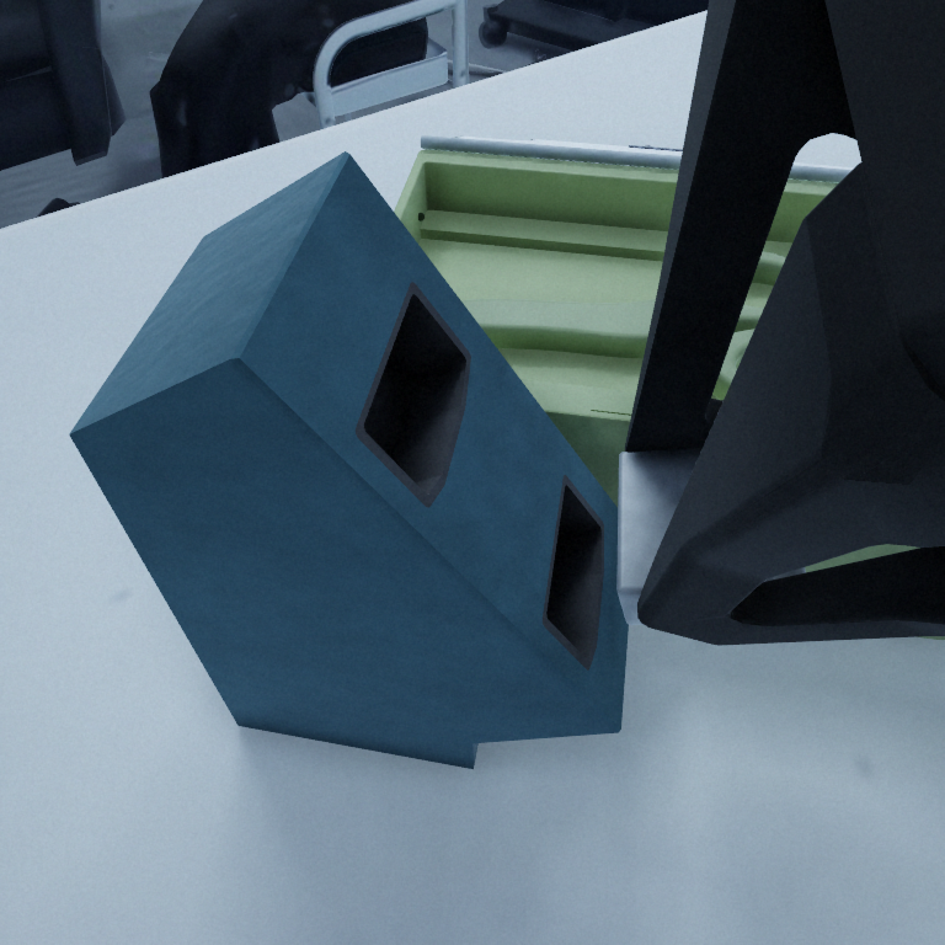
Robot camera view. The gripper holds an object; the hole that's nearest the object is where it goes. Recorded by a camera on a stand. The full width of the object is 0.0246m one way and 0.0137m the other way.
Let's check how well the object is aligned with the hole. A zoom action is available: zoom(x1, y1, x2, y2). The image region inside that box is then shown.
zoom(440, 400, 830, 790)
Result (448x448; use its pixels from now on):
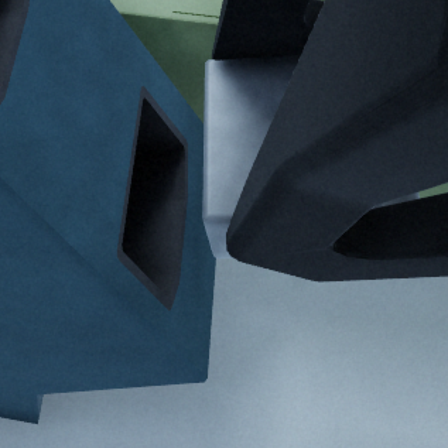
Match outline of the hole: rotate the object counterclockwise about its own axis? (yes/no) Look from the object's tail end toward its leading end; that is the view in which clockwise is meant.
no
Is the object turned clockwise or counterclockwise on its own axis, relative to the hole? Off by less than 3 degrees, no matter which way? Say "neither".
counterclockwise
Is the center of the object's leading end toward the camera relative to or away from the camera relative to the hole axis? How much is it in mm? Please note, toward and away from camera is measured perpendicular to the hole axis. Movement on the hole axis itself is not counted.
away, 1 mm
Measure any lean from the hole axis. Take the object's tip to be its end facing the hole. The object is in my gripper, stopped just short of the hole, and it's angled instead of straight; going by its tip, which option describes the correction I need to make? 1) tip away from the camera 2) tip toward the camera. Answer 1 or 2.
1
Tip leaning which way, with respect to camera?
Toward the camera.
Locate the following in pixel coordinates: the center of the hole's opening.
(158, 196)
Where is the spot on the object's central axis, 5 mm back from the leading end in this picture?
(246, 157)
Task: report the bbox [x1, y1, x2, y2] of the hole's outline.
[121, 95, 189, 304]
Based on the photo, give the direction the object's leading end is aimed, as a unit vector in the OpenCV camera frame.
[-0.96, 0.05, 0.28]
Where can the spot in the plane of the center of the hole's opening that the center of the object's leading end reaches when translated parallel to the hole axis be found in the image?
(157, 169)
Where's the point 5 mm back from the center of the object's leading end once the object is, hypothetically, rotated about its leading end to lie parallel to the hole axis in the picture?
(243, 151)
